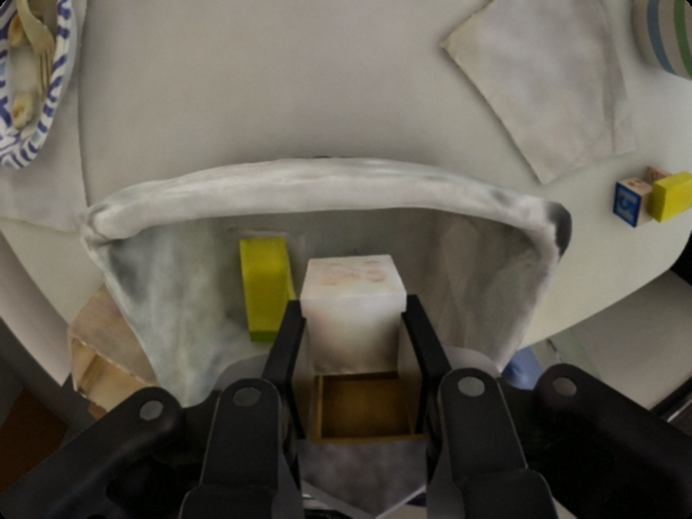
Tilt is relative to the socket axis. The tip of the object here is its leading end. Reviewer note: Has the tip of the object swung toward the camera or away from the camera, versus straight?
The tip has swung 11° toward the camera.

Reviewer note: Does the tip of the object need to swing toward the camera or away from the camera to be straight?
The tip needs to swing 11° away from the camera.

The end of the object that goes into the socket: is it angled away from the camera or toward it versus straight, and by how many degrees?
Toward the camera, 11°

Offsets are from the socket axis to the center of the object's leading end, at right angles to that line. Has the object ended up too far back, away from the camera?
Yes

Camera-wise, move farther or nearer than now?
Nearer

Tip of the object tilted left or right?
Right

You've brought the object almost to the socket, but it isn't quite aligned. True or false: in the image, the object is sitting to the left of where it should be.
True
